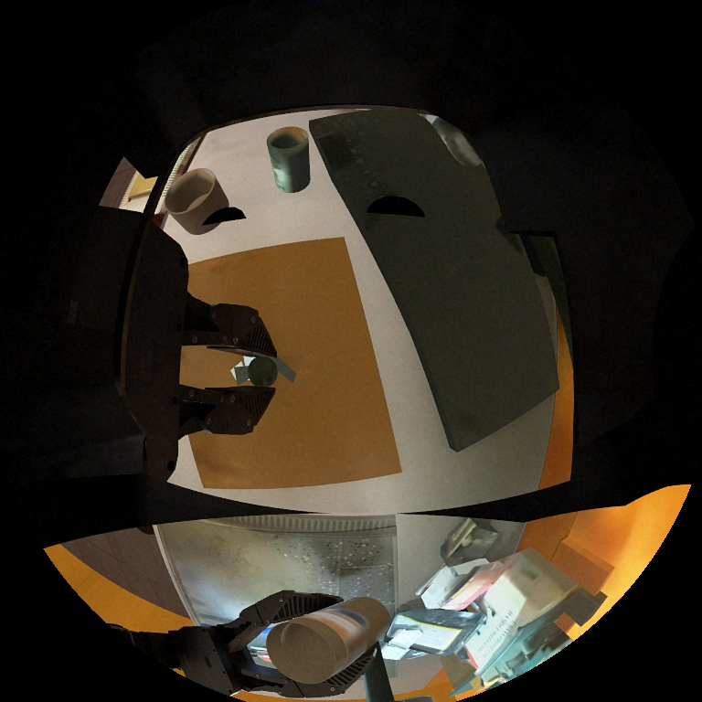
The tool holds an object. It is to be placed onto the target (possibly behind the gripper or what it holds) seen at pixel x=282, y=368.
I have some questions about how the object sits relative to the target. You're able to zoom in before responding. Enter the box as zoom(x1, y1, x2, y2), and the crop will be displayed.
zoom(220, 320, 320, 420)
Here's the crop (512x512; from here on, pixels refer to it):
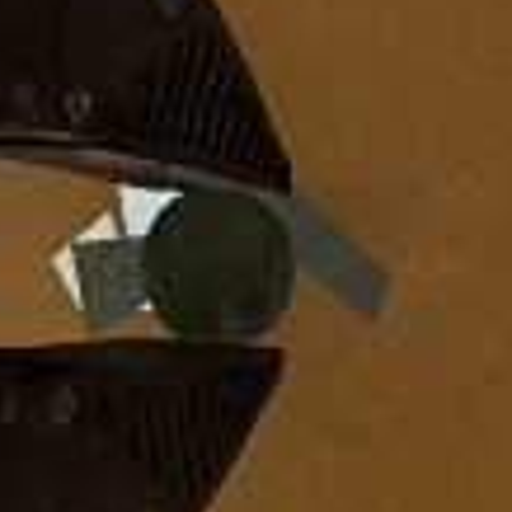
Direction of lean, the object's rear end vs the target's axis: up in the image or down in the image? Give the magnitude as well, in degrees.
Down, 3 degrees
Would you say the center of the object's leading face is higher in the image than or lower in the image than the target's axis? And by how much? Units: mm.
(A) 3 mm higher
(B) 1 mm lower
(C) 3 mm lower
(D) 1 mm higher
C
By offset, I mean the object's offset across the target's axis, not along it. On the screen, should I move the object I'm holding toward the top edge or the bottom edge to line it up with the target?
top
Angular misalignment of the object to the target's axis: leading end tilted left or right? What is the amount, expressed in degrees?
Hard to tell from this view: probably between 8 degrees left and 20 degrees right. I'd look again from closer, or from another side.
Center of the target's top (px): [318, 248]
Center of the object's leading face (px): [226, 265]
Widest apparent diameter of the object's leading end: 158 px
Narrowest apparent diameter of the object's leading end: 134 px
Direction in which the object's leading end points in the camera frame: [0.16, -0.01, 0.99]
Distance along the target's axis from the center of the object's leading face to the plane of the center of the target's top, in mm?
Hard to tell from nearly end-on: about 3 to 27 mm. A look from the side would settle it.
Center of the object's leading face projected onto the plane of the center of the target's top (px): [236, 264]
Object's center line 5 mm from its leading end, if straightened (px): [218, 266]
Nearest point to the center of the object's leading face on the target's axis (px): [310, 249]
